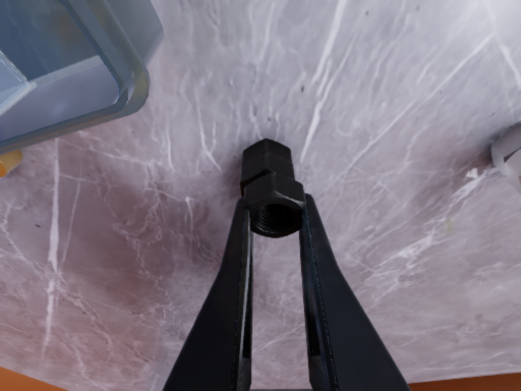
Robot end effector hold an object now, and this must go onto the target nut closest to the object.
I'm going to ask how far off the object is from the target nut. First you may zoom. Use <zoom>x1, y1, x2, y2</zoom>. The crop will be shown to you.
<zoom>210, 130, 330, 250</zoom>
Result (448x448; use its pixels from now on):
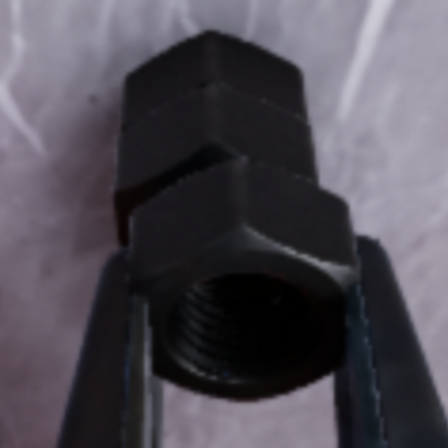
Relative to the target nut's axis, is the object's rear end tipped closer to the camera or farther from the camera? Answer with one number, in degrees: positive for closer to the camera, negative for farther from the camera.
1
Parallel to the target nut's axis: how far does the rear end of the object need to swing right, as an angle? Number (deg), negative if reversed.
0
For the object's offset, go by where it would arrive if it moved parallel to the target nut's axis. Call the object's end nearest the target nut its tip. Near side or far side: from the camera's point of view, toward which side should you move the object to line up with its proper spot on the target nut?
Far side
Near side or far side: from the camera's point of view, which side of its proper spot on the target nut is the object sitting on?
Near side
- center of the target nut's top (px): (218, 238)
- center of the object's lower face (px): (241, 245)
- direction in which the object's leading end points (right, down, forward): [0.00, -0.68, 0.74]
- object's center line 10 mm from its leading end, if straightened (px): (244, 310)
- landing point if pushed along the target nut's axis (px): (240, 224)
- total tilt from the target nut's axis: 1°
